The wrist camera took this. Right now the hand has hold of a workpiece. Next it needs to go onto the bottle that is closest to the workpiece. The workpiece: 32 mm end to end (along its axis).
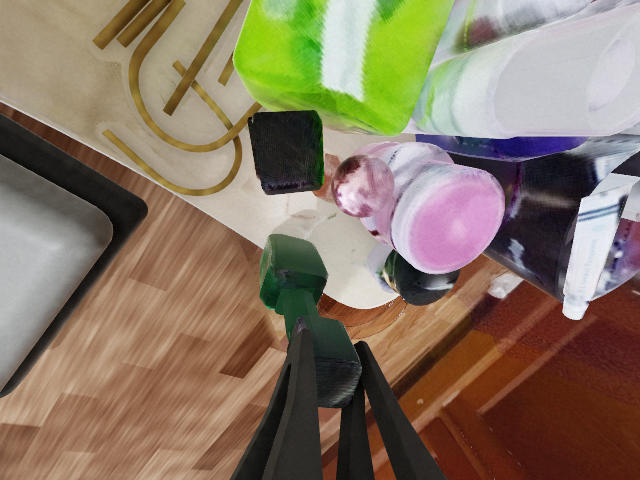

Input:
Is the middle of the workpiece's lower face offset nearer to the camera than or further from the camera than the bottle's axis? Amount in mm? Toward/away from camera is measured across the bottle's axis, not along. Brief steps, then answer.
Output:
Leading end at [316, 339], bottle at [305, 333]
Gap along the axis ≈ 9.4 mm
Pushed straight on, it lands at [312, 327]
Its miss has a component of 3.5 px nearer to the camera
Scale that way ≈ 1.15 px/mm
Offset = 3.5 / 1.15 = 3.0 mm
Answer: 3.0 mm nearer
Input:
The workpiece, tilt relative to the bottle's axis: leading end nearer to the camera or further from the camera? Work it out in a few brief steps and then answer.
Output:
If it were straight, the workpiece would be seen about 50° from end-on
It's seen about 37° from end-on
Its rear end leans 50 - 37 = 13° nearer to the camera, so its leading end points further from the camera
Answer: further
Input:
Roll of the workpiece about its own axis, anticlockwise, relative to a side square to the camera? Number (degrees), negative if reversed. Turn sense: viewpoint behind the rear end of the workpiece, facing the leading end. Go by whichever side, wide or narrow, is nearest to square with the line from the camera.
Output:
-31
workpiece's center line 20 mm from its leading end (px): [323, 364]
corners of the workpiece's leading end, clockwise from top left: [298, 312], [347, 321], [332, 363], [284, 357]
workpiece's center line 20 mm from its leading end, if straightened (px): [324, 370]
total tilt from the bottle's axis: 13°
